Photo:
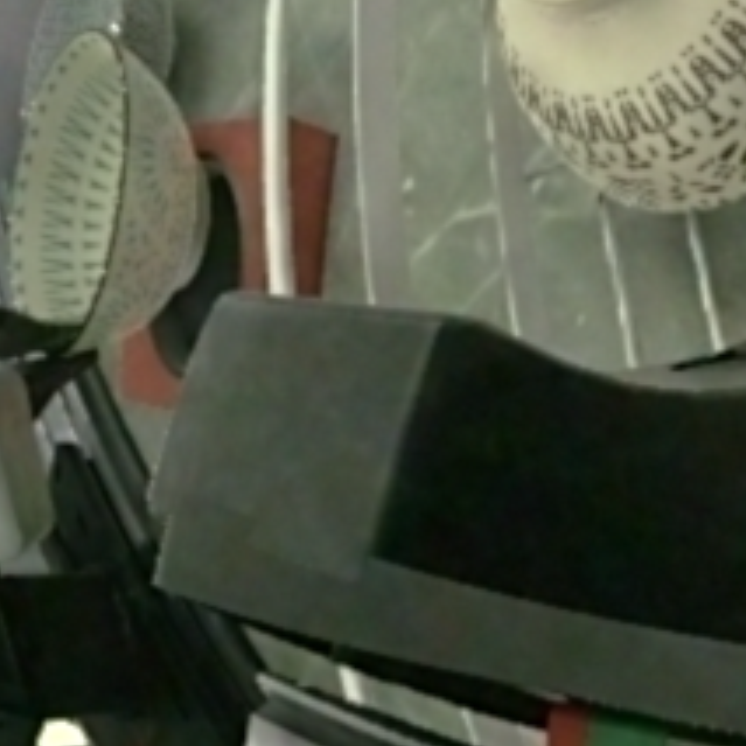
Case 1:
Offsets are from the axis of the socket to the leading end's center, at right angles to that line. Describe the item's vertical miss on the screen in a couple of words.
Too far up
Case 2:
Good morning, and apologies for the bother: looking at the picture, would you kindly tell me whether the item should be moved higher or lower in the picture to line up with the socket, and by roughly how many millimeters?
Lower, by 15 mm
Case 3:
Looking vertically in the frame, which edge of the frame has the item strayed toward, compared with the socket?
The top edge
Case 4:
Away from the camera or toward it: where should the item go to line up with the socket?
Toward it
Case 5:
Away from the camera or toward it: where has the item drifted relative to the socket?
Away from it
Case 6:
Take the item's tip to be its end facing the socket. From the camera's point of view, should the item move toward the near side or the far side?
Toward the near side.
